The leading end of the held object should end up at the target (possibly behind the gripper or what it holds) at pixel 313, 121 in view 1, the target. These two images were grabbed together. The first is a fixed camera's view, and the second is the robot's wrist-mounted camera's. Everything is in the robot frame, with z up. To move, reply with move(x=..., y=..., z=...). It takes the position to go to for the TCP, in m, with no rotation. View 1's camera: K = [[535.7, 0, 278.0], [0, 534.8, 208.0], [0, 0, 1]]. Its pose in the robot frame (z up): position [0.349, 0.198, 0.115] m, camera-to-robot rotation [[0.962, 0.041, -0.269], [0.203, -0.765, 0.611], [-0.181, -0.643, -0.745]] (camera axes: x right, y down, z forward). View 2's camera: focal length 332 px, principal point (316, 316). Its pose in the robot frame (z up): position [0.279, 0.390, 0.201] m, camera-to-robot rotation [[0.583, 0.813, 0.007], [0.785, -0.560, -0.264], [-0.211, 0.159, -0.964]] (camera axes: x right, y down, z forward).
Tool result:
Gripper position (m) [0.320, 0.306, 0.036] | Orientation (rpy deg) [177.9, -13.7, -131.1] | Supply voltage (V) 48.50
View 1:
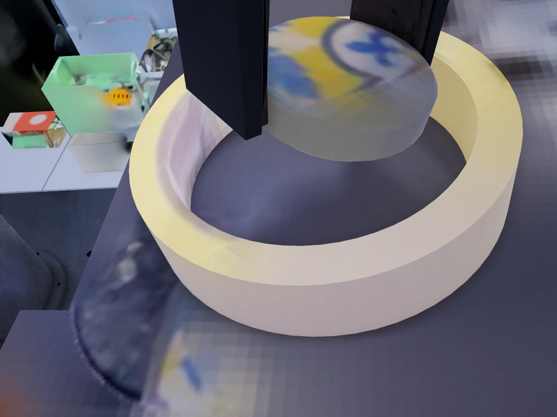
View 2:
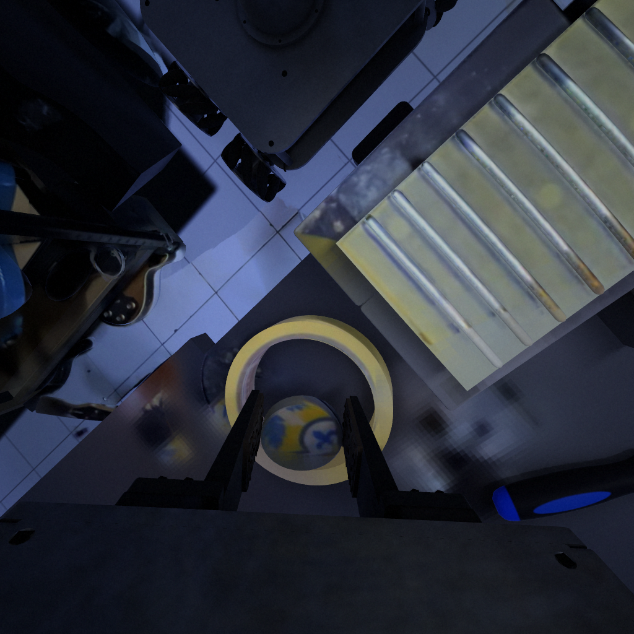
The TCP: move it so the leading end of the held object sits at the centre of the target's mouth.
move(x=0.313, y=0.310, z=0.027)
